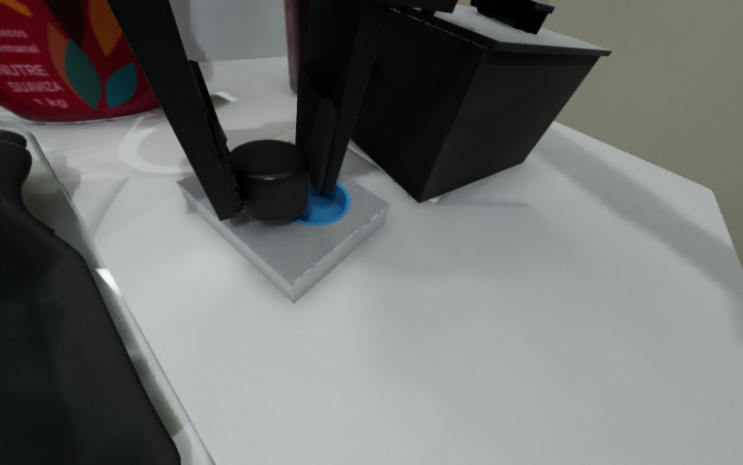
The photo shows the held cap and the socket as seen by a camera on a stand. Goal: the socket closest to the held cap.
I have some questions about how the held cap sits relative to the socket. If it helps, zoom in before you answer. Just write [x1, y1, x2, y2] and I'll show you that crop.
[180, 120, 440, 380]
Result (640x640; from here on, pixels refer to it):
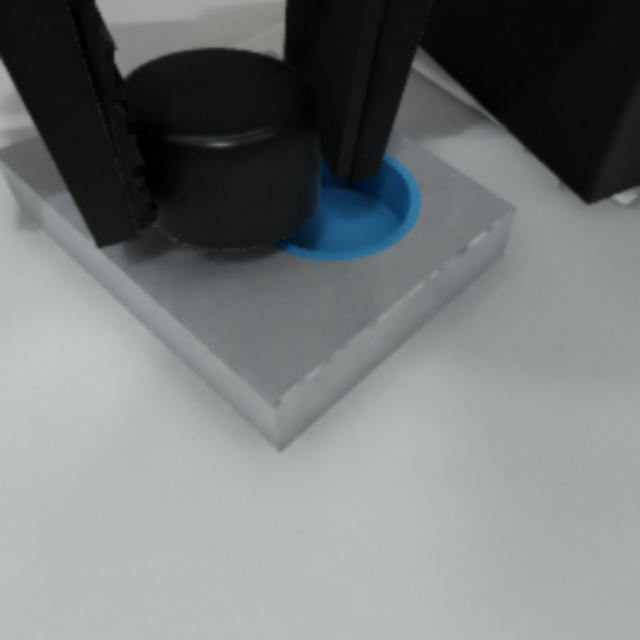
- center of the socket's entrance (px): (331, 193)
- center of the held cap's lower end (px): (235, 193)
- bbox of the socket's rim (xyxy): [246, 143, 410, 252]
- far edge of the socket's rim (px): (324, 143)
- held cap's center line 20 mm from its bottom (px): (220, 105)
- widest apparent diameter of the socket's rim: 165 px
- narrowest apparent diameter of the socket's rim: 108 px
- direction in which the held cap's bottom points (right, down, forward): [-0.14, 0.69, 0.71]
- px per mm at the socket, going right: 4.5
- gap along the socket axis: 7.4 mm
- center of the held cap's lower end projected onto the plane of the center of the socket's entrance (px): (239, 219)
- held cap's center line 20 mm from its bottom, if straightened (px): (222, 108)
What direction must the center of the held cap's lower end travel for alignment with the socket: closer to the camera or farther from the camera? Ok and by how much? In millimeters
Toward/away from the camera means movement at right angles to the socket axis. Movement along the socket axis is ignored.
farther, 7.4 mm
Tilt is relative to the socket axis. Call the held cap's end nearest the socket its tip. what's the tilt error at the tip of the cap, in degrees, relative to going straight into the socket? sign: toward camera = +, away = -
+3°
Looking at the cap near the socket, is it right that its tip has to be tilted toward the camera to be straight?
No
